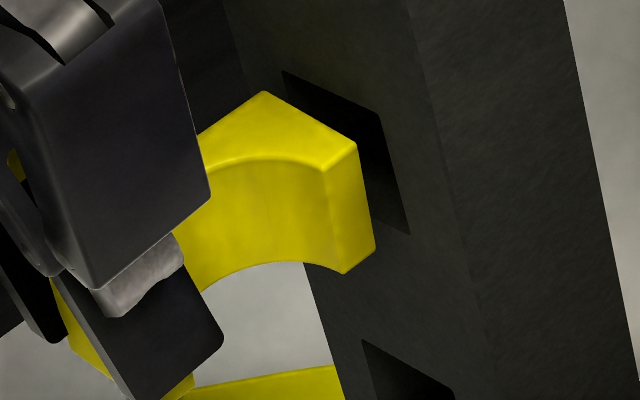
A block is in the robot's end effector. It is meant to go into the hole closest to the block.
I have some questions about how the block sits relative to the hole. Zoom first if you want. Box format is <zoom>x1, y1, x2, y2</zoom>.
<zoom>130, 40, 460, 370</zoom>
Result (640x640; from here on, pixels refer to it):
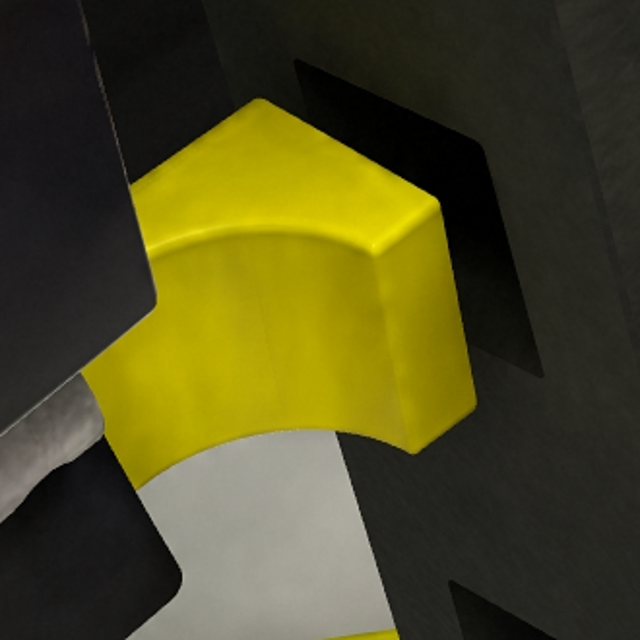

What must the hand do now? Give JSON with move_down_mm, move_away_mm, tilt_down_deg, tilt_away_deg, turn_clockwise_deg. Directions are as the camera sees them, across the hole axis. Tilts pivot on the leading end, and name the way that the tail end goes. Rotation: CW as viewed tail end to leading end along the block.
{"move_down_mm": 0.2, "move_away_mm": -0.5, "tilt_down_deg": 0, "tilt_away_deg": 1, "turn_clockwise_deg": -6}
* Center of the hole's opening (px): (416, 219)
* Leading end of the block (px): (370, 251)
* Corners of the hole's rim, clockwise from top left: (286, 50), (482, 144), (548, 388), (357, 288)
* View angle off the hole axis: 64.2°
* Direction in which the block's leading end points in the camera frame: [0.73, -0.54, 0.43]
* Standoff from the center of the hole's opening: 6 mm
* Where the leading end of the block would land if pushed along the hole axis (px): (414, 219)
